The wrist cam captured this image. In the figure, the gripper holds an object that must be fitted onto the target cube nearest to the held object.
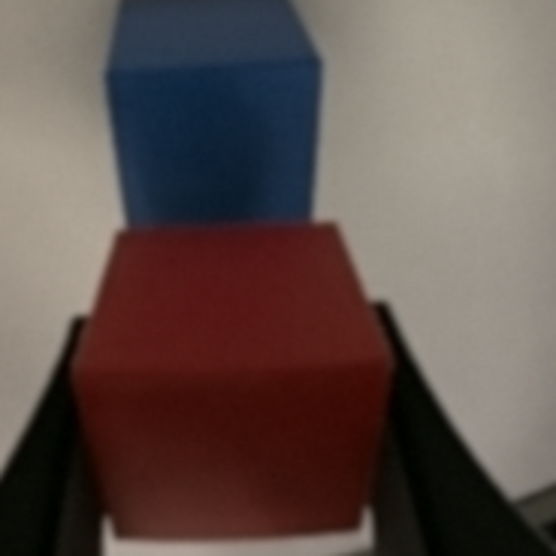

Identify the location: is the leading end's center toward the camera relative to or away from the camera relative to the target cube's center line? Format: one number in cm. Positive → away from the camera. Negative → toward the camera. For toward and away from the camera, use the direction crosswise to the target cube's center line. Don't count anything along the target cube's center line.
2.6

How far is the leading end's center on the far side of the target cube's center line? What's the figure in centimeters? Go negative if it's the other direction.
2.6

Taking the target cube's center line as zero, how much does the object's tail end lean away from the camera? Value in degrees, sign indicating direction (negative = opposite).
-15

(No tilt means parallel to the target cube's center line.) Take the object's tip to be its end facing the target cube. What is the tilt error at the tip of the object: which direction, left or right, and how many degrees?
Right, 2°

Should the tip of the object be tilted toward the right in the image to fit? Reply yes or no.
no

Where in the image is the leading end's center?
(229, 312)

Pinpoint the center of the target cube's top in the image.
(218, 159)

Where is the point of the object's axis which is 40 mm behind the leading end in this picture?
(234, 436)

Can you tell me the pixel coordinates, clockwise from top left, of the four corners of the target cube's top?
(101, 73), (326, 59), (314, 228), (126, 242)

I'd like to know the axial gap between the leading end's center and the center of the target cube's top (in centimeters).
2.5 cm

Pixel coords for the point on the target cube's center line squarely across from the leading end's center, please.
(227, 229)

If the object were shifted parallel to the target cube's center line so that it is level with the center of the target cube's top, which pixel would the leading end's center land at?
(221, 240)

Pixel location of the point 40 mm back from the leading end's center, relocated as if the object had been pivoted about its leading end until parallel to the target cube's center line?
(248, 466)

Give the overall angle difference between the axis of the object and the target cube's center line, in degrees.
15 deg
